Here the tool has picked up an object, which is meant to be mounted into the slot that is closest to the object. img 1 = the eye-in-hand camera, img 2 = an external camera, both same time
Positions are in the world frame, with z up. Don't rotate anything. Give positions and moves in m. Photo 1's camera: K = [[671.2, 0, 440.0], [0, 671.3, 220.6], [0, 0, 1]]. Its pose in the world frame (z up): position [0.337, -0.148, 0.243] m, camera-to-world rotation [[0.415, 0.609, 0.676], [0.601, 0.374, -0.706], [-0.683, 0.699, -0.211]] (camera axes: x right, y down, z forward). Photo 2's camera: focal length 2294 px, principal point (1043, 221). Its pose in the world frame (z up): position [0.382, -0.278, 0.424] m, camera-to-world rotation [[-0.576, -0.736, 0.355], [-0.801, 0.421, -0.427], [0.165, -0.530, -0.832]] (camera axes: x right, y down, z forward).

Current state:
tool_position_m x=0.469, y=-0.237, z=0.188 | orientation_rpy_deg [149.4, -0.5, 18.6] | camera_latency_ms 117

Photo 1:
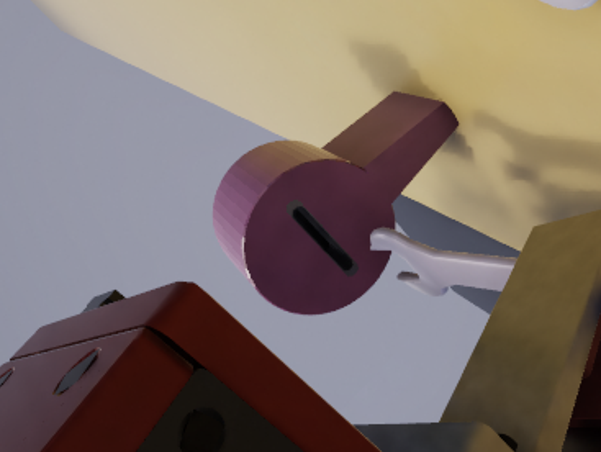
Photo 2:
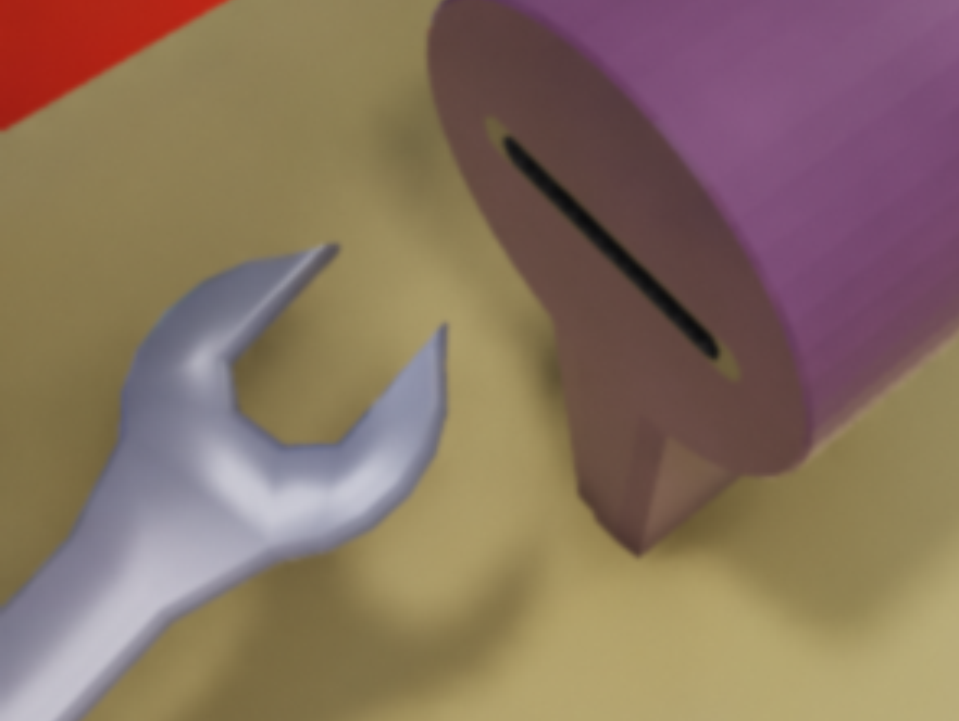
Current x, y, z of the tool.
x=0.469, y=-0.237, z=0.188
